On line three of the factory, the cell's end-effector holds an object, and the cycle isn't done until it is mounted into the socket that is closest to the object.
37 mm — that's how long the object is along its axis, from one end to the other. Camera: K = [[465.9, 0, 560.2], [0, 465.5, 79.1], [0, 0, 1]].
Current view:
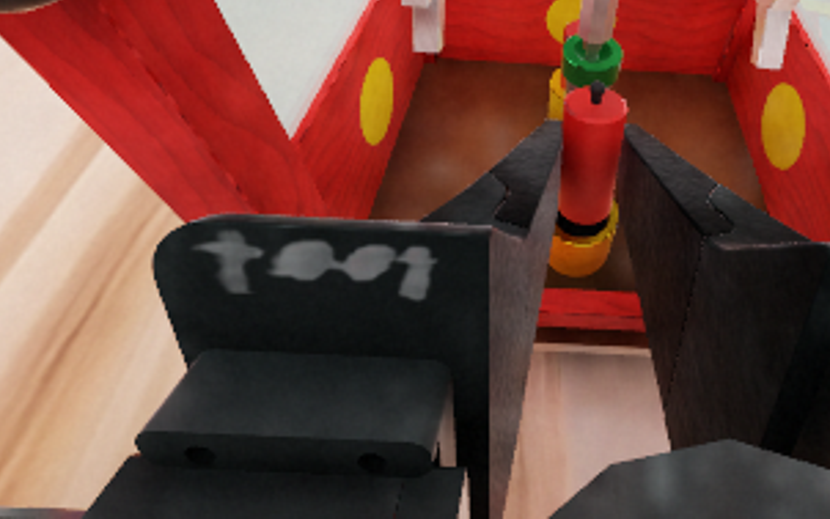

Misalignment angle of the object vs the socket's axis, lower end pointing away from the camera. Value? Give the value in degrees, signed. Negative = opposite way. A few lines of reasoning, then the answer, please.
If it were straight, the object would be seen about 32° from end-on
It's seen about 43° from end-on
Its back end leans 43 - 32 = 11° farther from the camera, so its lower end points closer to the camera
Final answer: -11
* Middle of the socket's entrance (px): (580, 209)
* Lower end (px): (583, 204)
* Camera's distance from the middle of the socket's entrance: 12.8 cm
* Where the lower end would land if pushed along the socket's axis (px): (582, 213)
